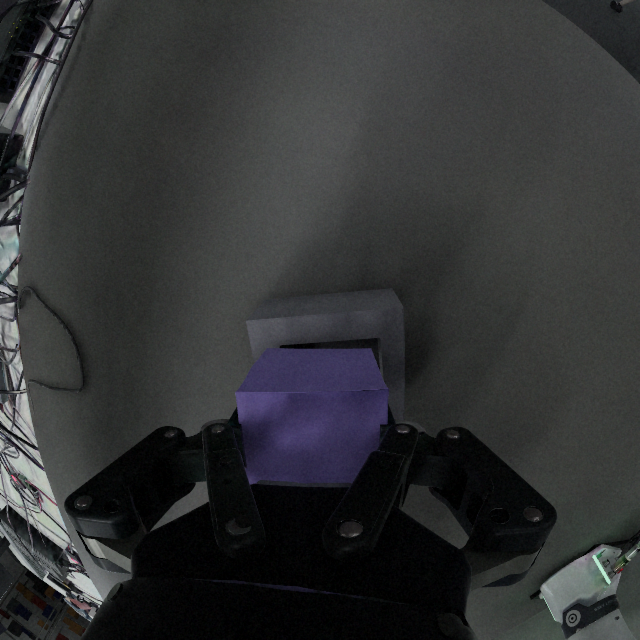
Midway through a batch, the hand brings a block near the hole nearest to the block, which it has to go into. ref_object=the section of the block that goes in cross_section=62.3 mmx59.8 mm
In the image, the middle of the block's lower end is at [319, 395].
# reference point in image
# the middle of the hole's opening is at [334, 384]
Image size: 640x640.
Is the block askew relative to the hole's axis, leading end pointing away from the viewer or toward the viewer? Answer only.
away

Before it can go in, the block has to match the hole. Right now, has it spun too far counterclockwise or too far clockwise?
clockwise

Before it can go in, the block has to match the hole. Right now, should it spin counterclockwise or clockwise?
counterclockwise

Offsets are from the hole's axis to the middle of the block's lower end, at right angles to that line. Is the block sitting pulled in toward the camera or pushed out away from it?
Pulled in toward the camera, 1.8 mm.

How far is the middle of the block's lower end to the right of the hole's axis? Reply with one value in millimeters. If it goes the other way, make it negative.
-8.0
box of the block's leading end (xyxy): [266, 347, 373, 438]
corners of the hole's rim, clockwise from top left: [278, 345], [383, 337], [385, 420], [293, 425]
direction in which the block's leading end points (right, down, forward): [0.05, -0.17, 0.98]
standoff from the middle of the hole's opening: 18.0 mm
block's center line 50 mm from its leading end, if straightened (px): [311, 452]
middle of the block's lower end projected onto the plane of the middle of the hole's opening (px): [322, 381]
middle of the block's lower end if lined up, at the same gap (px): [333, 400]
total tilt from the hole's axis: 8.9°
